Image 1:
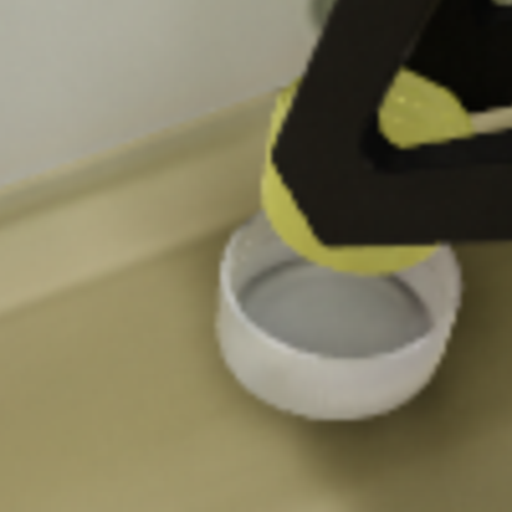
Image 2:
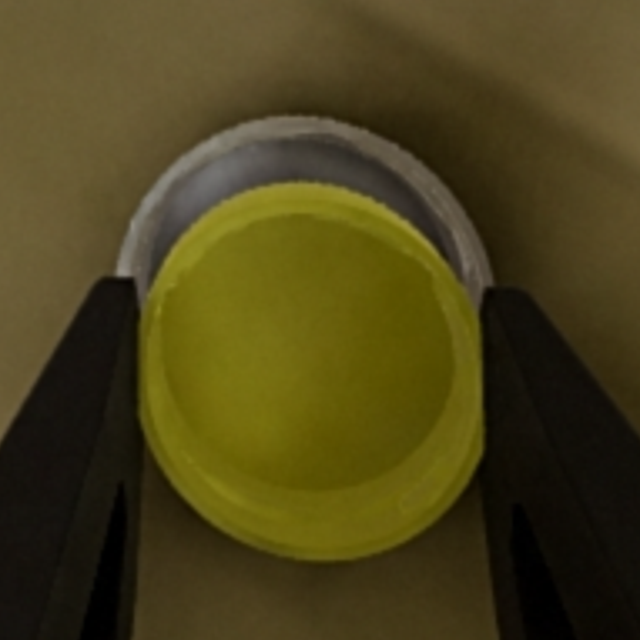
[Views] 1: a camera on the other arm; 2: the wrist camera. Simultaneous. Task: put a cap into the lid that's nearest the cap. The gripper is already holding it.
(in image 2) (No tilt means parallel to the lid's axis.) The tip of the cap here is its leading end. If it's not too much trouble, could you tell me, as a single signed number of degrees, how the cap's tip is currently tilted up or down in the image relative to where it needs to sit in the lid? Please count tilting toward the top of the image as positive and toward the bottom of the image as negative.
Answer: +4°
